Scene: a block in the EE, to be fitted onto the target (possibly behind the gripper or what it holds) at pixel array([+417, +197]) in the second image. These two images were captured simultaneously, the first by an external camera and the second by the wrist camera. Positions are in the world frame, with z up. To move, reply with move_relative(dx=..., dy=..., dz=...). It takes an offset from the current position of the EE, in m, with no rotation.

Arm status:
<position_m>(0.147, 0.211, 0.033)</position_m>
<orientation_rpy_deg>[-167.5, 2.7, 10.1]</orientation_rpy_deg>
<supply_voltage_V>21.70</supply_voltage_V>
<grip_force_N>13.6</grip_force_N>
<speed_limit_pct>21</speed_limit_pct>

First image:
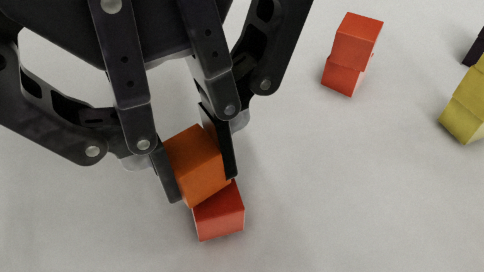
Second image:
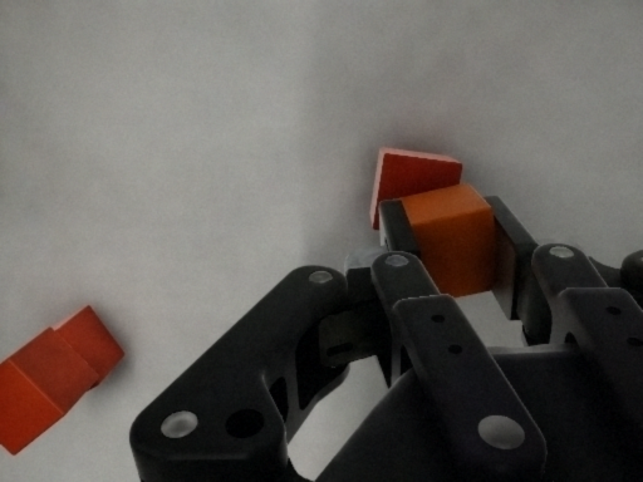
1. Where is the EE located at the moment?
(0.147, 0.211, 0.033)
